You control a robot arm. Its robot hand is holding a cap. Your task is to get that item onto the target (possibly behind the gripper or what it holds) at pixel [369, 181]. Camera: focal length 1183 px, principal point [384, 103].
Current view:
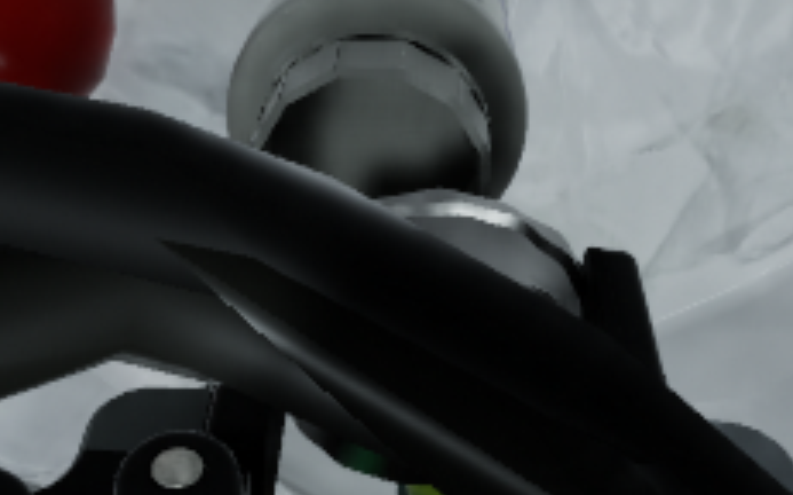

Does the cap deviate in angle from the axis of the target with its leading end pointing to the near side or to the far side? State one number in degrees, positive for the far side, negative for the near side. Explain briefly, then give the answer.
If it were straight, the cap would be seen about 30° from end-on
It's seen about 46° from end-on
Its back end leans 46 - 30 = 16° to the far side, so its leading end points to the near side
Answer: -16
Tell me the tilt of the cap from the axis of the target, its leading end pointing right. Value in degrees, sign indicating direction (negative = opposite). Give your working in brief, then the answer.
Leading end at [437, 304]
10 mm back along its center line: [435, 362]
If it were straight, that would be at [437, 345]
The difference has a component of 1.1 px left
At about 8.06 px/mm, that's 1.1 / 8.06 = 0.1 mm
Its back end leans asin(0.1 / 10) = 1° that way, so its leading end points right
Answer: 1
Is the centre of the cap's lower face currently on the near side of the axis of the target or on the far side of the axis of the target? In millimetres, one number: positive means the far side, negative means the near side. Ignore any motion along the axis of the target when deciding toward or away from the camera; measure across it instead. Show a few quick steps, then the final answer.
Leading end at [437, 304], target at [369, 181]
Gap along the axis ≈ 10.9 mm
Pushed straight on, it lands at [436, 264]
Its miss has a component of 79.3 px to the far side
Scale that way ≈ 6.5 px/mm
Offset = 79.3 / 6.5 = 12.2 mm
Answer: 12.2
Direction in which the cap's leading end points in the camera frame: [0.06, -0.60, 0.80]
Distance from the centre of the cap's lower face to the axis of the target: 15.7 mm
